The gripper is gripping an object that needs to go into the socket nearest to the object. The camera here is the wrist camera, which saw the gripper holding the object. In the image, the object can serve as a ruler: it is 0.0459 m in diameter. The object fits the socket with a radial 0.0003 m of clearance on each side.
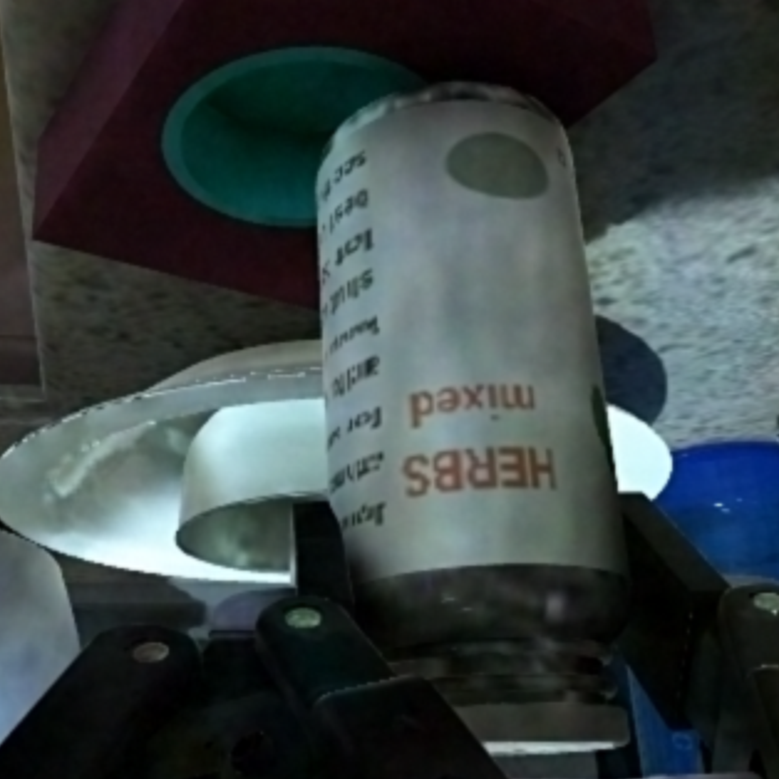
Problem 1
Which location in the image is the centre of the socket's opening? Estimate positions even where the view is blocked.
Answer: x=306, y=148

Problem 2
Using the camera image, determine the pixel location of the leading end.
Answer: x=439, y=153

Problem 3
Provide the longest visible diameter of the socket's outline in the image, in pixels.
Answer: 253

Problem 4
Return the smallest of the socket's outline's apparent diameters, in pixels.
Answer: 157

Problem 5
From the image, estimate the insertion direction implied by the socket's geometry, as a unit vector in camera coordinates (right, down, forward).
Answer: [-0.03, -0.94, 0.35]

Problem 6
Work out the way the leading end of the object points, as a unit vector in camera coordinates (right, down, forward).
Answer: [-0.02, -0.94, 0.34]

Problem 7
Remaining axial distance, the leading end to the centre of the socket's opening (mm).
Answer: 2.1 mm

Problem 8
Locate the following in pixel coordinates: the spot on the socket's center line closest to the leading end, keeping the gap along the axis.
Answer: x=306, y=158

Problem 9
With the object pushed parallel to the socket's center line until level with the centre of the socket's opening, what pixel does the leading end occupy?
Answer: x=438, y=144

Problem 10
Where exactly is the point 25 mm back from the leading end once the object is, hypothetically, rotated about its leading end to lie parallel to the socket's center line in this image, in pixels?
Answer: x=451, y=273

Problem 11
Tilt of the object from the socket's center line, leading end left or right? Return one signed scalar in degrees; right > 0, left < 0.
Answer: 0

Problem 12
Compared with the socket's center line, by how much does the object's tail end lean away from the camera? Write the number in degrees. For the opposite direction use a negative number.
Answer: 1

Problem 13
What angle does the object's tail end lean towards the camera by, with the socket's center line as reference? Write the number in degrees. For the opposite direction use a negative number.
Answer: -1
